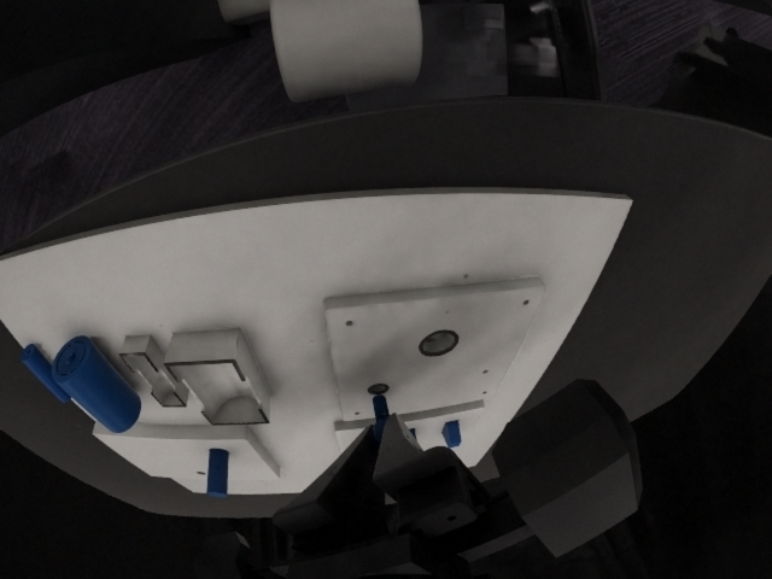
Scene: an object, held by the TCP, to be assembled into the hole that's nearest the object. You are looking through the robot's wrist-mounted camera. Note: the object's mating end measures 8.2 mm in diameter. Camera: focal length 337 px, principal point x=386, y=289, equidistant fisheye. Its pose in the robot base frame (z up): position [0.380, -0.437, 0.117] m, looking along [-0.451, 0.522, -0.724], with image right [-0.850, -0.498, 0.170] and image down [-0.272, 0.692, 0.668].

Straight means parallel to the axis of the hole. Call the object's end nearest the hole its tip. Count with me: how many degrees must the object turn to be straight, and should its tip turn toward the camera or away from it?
12 degrees, toward the camera.
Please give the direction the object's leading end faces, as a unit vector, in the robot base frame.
[-0.10, 0.18, -0.98]
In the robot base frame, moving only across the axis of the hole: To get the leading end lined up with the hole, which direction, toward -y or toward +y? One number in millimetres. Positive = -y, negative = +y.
4.8
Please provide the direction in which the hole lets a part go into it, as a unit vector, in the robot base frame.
[0.00, 0.00, -1.00]
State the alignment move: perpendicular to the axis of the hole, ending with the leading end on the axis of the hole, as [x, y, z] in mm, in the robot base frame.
[2.4, -4.8, 0.0]
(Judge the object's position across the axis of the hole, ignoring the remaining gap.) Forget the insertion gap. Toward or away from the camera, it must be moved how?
Toward the camera
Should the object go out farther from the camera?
No
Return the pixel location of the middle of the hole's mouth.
x=378, y=389
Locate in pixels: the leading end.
x=379, y=399
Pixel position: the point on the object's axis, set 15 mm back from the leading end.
x=383, y=418
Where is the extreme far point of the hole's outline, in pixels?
x=379, y=392
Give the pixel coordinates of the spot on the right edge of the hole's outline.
x=385, y=387
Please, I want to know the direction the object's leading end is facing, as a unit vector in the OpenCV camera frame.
[-0.17, -0.50, 0.85]
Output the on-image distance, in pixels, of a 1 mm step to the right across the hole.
1.7
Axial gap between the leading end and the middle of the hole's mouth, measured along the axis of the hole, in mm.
3.7 mm
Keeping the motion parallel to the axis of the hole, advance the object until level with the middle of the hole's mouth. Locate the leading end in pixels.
x=378, y=393
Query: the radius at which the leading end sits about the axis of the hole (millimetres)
5.3
